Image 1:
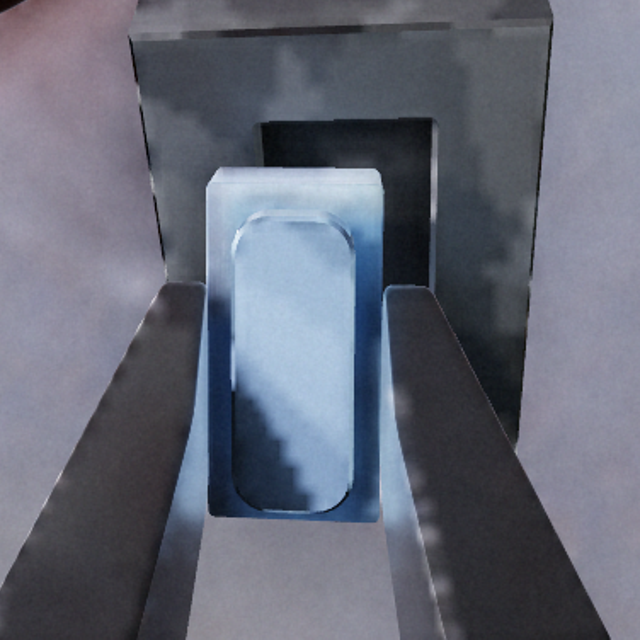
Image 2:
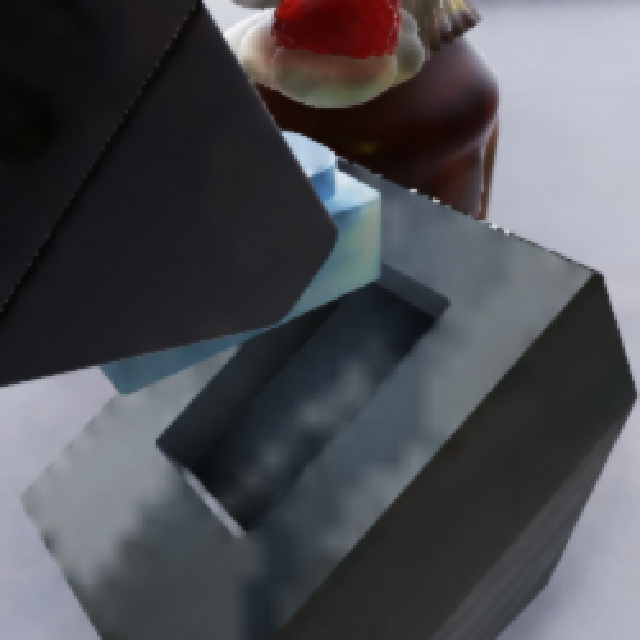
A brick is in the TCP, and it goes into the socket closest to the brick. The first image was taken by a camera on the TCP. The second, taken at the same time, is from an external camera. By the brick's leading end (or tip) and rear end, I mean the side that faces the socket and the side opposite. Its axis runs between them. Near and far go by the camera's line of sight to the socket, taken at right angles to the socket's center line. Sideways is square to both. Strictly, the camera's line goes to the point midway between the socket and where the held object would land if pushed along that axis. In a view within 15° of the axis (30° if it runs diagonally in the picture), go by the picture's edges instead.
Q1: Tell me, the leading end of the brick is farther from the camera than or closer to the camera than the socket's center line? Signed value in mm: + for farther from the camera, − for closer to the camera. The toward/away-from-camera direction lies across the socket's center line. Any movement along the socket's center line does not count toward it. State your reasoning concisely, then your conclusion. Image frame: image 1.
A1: Image 1: leading end at (296, 325), socket at (348, 251)
Image 2: leading end at (221, 297), socket at (294, 376)
Let g be the gap along the axis, d the offset away from image 1's camera, and s the offset to the right in image 1
s ≈ -5.1 mm
In image 1 it looks 7.4 mm out along the axis: 0.64 g + 0.77 d + 0.02 s = 7.4
In image 2 it looks -0.1 mm across the axis (right is positive): -1.0 d + 0.07 s = -0.1
Solving: g = 12.0 mm, d = -0.3 mm
So: -0.3
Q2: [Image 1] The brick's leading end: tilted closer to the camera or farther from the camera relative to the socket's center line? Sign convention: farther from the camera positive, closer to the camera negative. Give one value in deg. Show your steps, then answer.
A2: If it were straight, the brick would be seen about 44° from end-on
It's seen about 15° from end-on
Its rear end leans 44 - 15 = 29° closer to the camera, so its leading end points farther from the camera
So: 29
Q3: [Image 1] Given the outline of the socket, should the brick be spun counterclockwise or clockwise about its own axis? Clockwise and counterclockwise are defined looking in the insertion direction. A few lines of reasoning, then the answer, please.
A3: Across its leading end, its midline runs from (216, 323) to (378, 327)
Matched to the socket, that would run from (216, 326) to (378, 324)
So it's rolled about 2° clockwise
So: counterclockwise
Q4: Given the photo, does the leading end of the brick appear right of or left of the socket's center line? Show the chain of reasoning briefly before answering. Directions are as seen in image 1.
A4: Leading end at (296, 325), socket at (348, 251)
Gap along the axis ≈ 12.0 mm
Pushed straight in, it lands at (300, 248)
Its miss has a component of 48.1 px left
Scale that way ≈ 9.36 px/mm
Offset = 48.1 / 9.36 = 5.1 mm
So: left
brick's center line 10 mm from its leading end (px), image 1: (293, 354)
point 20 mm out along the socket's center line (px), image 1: (349, 389)
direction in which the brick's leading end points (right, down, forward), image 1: [0.11, -0.11, 0.99]
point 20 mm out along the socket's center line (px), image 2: (205, 278)
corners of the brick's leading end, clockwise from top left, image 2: (58, 317), (295, 220), (383, 277), (122, 398)
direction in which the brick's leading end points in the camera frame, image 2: [0.10, 0.81, 0.57]
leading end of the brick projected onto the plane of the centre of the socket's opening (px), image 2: (270, 351)
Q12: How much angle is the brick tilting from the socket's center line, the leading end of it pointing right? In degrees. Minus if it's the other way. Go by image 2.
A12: -29
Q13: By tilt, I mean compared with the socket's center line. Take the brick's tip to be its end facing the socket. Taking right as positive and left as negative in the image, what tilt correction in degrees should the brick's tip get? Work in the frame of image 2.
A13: 29°
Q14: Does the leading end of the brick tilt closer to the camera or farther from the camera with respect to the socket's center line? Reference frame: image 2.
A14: closer
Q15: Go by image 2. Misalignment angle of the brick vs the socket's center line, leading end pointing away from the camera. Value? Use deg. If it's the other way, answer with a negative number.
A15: -2
